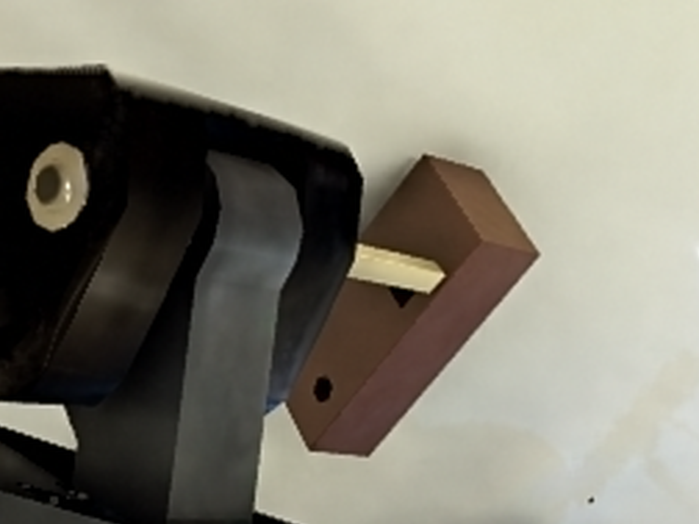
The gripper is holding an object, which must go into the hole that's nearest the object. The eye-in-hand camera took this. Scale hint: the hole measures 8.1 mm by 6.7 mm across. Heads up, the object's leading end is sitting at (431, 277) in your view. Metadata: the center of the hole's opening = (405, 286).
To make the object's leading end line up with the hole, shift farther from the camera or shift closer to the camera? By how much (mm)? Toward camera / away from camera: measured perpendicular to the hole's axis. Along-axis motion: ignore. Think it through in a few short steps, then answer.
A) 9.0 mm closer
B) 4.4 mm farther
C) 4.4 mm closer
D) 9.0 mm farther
Leading end at (431, 277), hole at (405, 286)
Gap along the axis ≈ 1.8 mm
Pushed straight in, it lands at (437, 278)
Its miss has a component of 29.4 px closer to the camera
Scale that way ≈ 3.25 px/mm
Offset = 29.4 / 3.25 = 9.0 mm
Final answer: D

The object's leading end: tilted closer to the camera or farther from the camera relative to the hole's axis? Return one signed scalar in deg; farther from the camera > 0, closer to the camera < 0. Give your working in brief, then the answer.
Leading end at (431, 277)
20 mm back along its center line: (376, 265)
If it were straight, that would be at (361, 261)
The difference has a component of 13.6 px closer to the camera
At about 3.32 px/mm, that's 13.6 / 3.32 = 4.1 mm
Its back end leans asin(4.1 / 20) = 12° that way, so its leading end points farther from the camera
Final answer: 12

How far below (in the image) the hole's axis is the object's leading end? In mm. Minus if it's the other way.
-3.0
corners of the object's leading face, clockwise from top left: (433, 260), (445, 274), (428, 293), (417, 279)
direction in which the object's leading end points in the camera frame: [0.60, 0.10, 0.80]
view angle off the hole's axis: 47°
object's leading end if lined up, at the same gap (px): (399, 284)
